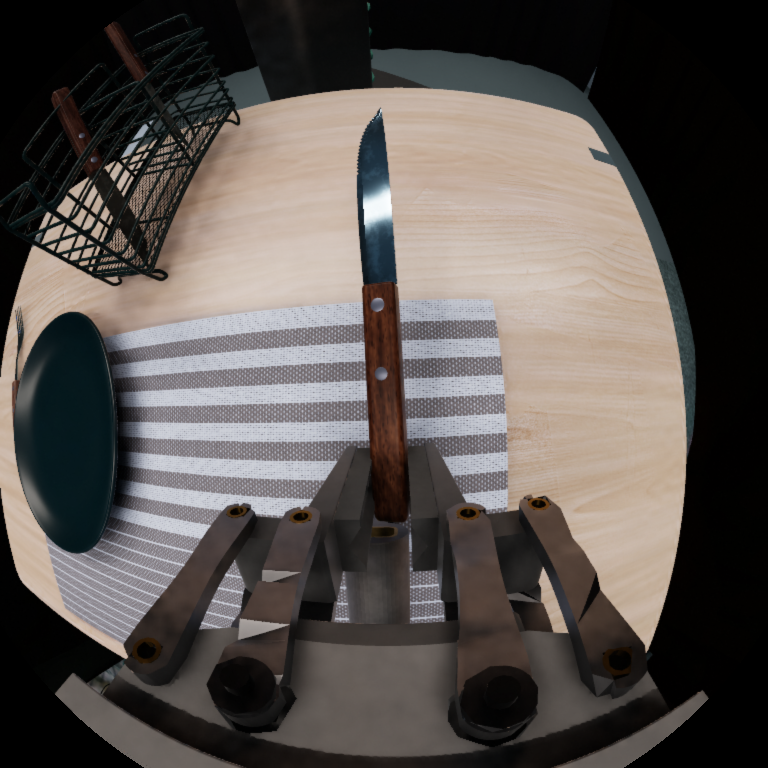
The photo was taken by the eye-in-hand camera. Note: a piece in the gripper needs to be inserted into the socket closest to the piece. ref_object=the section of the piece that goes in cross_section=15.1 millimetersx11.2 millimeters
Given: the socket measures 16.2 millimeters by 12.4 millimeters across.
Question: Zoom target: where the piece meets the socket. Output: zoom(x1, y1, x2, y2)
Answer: zoom(300, 410, 460, 570)
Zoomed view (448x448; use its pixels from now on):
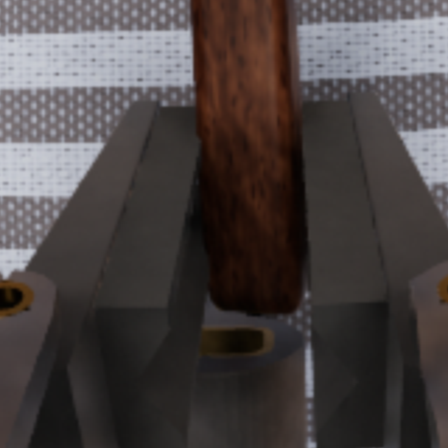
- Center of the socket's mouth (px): (211, 341)
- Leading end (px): (259, 306)
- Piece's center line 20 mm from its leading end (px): (253, 186)
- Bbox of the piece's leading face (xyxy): [213, 292, 305, 320]
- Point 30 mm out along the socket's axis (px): (204, 154)
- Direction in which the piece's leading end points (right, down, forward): [0.05, 1.00, 0.01]
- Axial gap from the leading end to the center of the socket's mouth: 5.6 mm
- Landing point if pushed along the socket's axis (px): (260, 339)

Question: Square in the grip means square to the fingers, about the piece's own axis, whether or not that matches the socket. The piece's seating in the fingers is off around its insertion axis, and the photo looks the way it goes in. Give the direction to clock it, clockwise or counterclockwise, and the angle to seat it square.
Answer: counterclockwise, 13°

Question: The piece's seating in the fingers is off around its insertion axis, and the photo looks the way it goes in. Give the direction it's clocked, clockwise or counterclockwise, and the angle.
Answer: clockwise, 13°

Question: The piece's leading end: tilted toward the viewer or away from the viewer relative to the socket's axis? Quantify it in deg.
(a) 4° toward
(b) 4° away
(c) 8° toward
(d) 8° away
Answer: d

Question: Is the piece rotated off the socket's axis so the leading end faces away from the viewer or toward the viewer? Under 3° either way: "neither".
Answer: Away

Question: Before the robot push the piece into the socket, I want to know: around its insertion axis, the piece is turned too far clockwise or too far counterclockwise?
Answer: Too far clockwise

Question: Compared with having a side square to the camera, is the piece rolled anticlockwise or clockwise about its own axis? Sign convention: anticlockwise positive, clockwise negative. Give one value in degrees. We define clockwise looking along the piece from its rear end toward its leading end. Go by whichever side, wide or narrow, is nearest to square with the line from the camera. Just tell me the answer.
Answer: -16
